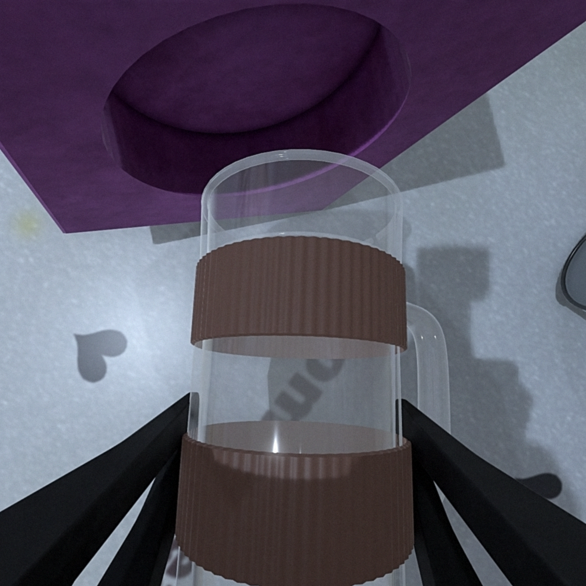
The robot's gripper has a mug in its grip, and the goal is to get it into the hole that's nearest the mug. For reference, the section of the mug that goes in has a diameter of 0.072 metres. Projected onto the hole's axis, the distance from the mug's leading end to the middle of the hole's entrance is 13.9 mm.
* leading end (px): [301, 215]
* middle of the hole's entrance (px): [263, 139]
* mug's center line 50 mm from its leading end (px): [298, 350]
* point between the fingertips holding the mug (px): [296, 410]
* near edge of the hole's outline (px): [225, 13]
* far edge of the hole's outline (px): [278, 188]
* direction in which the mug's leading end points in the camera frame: [0.03, -0.96, 0.27]
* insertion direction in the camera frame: [-0.23, -0.97, 0.03]
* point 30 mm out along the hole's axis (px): [288, 246]
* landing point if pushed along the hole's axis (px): [292, 179]
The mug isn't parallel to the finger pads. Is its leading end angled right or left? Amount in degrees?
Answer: 0°
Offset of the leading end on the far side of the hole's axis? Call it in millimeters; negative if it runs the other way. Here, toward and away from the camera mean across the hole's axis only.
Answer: 34
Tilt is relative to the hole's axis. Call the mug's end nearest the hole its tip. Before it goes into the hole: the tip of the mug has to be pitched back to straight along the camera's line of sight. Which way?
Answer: Toward the lens
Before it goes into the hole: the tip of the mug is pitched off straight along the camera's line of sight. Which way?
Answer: Away from the lens
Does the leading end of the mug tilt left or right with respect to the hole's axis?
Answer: right
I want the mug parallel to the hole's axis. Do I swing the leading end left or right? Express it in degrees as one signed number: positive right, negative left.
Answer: -13
